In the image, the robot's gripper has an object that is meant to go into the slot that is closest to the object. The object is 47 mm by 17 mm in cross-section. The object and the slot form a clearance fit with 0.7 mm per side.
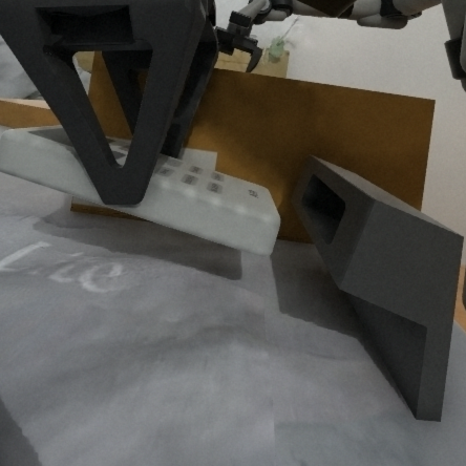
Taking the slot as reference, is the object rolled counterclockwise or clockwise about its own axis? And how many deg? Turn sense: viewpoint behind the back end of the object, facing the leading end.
1° counterclockwise

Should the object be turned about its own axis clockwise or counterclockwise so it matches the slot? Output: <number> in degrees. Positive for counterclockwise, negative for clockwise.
-1

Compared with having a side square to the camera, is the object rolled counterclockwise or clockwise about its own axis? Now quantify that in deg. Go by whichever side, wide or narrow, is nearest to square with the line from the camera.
18° clockwise

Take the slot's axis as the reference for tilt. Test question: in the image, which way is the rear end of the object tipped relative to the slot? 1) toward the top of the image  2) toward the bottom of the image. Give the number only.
2

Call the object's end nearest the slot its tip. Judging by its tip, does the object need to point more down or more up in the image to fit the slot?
down

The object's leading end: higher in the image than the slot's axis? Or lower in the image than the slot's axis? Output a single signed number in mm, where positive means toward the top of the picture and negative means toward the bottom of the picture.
-15.0

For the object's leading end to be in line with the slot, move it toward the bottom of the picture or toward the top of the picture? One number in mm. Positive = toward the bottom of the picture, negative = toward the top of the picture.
-15.0

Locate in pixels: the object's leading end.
(270, 218)

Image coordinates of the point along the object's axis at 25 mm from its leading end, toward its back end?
(220, 202)

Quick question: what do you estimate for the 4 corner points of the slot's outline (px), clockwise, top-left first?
(312, 172), (347, 204), (329, 248), (300, 202)

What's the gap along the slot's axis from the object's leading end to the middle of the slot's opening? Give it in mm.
18.4 mm

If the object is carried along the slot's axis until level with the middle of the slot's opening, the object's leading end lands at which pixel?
(307, 233)
